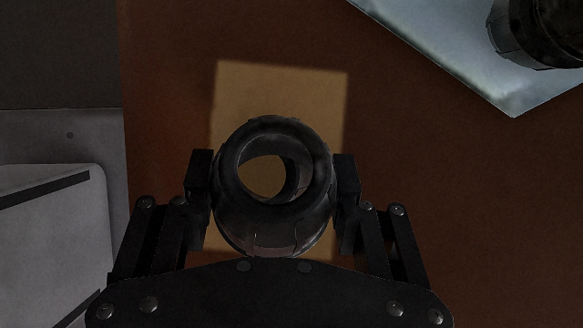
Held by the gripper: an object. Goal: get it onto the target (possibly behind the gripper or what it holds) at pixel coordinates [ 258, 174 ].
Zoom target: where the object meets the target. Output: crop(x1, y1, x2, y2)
crop(130, 28, 430, 328)
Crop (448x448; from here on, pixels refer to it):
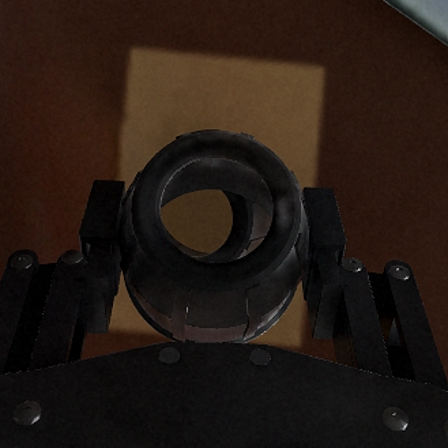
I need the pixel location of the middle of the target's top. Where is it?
(191,218)
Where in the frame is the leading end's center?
(212,260)
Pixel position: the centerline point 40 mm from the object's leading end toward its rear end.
(216,214)
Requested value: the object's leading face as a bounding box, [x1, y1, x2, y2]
[123, 178, 299, 349]
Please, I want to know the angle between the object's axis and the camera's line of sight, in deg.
13.9°
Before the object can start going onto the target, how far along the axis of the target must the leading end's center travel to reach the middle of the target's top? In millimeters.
Unclear when looking along the axis: probably 4 to 25 mm. A side view would settle it.
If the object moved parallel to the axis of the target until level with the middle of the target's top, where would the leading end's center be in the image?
(217,250)
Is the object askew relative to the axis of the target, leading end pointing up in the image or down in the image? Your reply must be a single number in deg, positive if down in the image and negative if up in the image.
26.9
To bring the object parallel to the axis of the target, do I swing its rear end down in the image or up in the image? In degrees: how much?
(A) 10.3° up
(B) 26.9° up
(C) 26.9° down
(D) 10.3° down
C
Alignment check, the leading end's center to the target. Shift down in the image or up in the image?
up
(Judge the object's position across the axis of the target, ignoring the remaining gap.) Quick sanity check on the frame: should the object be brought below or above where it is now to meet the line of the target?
Above
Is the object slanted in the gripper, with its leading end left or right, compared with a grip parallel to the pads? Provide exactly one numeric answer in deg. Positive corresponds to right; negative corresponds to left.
0.1
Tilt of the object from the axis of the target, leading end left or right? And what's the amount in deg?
left, 7.8°
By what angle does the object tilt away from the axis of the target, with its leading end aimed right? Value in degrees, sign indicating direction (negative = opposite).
-7.8
